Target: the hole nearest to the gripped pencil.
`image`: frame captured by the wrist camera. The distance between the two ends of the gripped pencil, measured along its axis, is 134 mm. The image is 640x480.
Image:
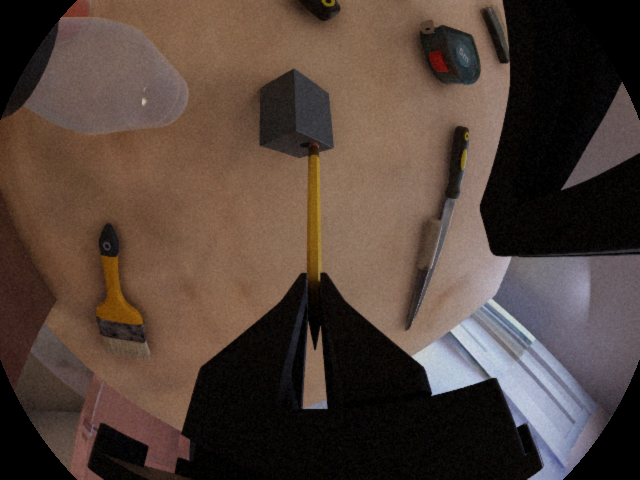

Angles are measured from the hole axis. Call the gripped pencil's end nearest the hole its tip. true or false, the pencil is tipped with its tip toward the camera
false

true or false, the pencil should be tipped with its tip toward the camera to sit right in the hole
true

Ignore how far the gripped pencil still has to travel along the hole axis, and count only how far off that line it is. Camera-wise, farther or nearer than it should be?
Nearer

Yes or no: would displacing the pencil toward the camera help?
No

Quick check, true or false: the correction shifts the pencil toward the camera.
False

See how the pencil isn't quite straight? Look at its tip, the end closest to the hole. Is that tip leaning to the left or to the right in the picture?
Right

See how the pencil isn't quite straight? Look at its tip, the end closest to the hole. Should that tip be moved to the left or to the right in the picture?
Left

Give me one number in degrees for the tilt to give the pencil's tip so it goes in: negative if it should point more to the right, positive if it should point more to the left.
+3°

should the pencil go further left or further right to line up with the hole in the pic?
further left
